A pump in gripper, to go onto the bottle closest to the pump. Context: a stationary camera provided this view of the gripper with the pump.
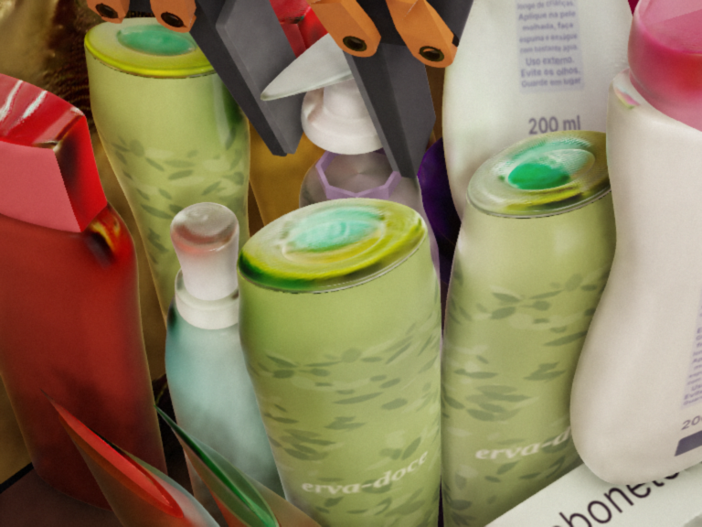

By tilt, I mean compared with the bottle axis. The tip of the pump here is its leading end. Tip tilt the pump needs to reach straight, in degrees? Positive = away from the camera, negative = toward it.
+2°
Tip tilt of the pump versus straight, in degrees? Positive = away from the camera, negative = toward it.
-2°
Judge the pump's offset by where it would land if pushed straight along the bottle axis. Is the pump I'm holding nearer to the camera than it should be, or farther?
It's farther than it should be.
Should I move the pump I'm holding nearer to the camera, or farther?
I should move it nearer.
